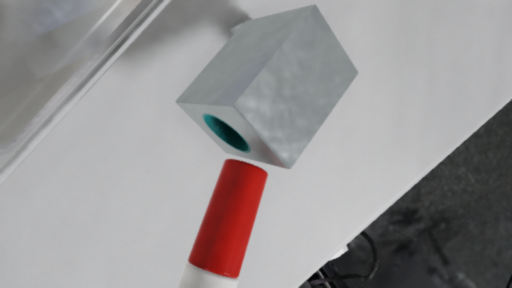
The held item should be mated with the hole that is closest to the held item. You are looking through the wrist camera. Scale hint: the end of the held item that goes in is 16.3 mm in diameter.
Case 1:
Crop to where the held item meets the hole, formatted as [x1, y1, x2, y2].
[130, 38, 380, 288]
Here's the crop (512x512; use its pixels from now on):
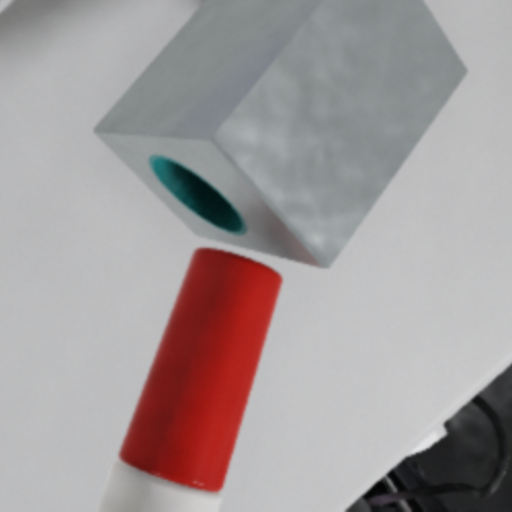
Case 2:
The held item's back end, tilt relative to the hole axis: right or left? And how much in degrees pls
Right, 18.5°
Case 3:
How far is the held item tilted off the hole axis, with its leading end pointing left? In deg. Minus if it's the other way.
18.5
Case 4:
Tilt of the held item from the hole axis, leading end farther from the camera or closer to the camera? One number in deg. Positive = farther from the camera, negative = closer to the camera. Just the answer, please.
-2.8
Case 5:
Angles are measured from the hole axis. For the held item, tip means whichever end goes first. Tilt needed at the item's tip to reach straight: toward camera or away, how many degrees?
Away, 2.8°
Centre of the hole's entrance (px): [197, 196]
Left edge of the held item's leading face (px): [194, 247]
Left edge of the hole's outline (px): [152, 161]
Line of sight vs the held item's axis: 80.1°
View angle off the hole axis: 74.0°
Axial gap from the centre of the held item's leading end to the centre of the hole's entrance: 5.3 mm
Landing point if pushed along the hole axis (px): [257, 237]
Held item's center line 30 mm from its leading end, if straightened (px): [124, 415]
